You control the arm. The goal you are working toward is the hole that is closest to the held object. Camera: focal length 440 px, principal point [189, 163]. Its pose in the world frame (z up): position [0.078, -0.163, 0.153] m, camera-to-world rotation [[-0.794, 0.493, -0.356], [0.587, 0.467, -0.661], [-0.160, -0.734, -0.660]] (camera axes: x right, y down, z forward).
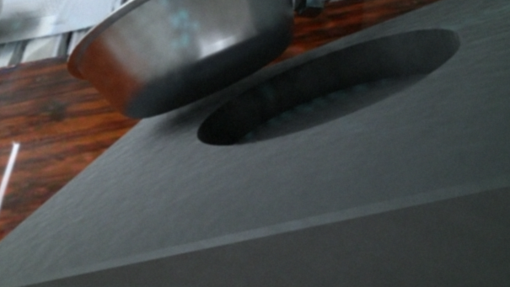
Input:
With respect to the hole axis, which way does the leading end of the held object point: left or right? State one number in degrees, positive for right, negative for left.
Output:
2
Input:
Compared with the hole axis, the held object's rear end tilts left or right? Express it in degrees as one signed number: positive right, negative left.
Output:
-2
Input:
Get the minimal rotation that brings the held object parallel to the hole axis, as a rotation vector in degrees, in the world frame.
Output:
[-14, 6, 3]
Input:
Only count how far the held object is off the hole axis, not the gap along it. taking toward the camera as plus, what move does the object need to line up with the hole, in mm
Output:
+18.8 mm
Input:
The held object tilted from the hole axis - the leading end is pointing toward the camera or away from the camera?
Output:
Toward
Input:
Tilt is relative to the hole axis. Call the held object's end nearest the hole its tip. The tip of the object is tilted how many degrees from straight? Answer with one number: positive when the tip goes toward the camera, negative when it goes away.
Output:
+15°
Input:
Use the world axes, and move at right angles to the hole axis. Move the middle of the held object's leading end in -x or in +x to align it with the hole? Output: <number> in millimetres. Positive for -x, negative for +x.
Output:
12.1
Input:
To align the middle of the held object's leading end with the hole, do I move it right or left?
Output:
Right
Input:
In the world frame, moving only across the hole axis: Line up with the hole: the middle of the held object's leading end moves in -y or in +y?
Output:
+y
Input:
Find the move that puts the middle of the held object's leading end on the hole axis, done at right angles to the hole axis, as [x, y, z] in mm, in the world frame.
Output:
[-12.1, 27.5, 14.2]
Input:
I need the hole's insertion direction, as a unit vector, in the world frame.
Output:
[0.00, 0.46, -0.89]
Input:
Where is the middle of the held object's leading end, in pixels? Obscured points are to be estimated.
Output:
[210, 86]
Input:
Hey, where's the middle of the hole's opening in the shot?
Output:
[314, 84]
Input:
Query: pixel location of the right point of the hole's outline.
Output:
[446, 29]
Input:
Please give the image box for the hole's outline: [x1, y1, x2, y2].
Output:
[197, 29, 461, 145]
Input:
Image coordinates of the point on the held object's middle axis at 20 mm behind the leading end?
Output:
[184, 28]
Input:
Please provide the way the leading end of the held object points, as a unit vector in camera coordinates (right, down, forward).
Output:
[0.41, 0.91, 0.02]
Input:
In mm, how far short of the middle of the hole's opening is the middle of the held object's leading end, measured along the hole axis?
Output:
7.6 mm
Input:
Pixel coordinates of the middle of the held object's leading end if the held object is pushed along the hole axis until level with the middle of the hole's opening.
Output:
[220, 108]
